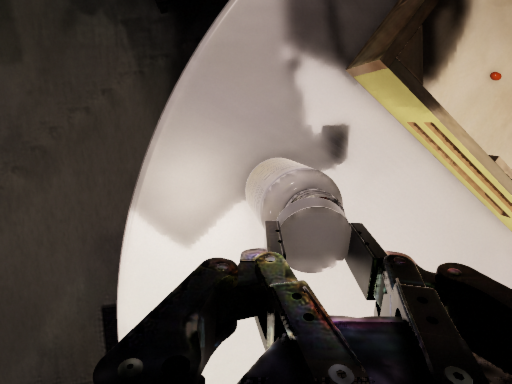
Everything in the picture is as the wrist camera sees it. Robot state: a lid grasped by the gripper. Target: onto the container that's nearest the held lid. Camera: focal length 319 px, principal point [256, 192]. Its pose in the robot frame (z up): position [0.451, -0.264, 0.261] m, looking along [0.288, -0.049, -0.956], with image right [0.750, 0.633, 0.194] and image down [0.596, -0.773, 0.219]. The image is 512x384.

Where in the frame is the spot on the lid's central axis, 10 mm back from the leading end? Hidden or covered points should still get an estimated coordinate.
[313, 240]

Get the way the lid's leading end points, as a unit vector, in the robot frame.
[0.03, 0.25, -0.97]

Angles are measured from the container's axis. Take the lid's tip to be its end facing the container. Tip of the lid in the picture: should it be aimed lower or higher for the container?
lower

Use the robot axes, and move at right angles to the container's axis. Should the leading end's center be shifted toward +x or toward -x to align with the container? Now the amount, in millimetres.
+x, 6 mm

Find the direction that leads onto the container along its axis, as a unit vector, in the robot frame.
[0.00, 0.00, -1.00]

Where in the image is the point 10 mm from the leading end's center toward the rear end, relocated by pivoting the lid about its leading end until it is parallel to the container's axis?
[317, 237]

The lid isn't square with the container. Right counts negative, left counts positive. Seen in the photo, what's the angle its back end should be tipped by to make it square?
-10.5°

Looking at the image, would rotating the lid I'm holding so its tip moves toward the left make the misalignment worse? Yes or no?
No

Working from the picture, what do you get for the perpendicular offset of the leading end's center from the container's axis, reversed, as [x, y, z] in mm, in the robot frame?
[6.4, 5.3, 0.0]

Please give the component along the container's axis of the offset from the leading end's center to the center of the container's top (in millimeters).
10 mm

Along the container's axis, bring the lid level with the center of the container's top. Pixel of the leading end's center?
[304, 224]

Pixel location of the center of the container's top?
[317, 223]

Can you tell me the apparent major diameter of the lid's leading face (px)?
74 px

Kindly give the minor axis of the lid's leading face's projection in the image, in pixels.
64 px

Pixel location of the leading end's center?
[310, 230]
